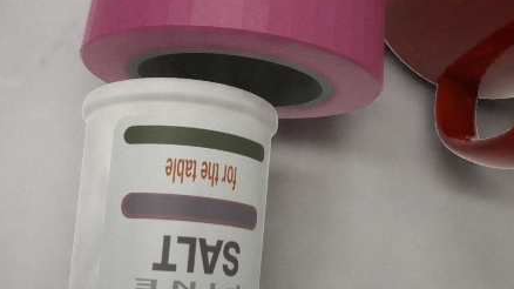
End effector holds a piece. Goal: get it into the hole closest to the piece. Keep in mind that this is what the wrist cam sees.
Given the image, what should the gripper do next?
Tilt the piece's tail end 3 degrees left and 5 degrees to the far side, pivoting on its leading end. Move the piece 10.4 mm right and 4.6 mm to the far side. Then guide it straight in.
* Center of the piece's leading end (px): (182, 109)
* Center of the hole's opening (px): (229, 83)
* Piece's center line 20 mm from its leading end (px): (173, 197)
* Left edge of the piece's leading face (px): (86, 100)
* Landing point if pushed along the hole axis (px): (187, 73)
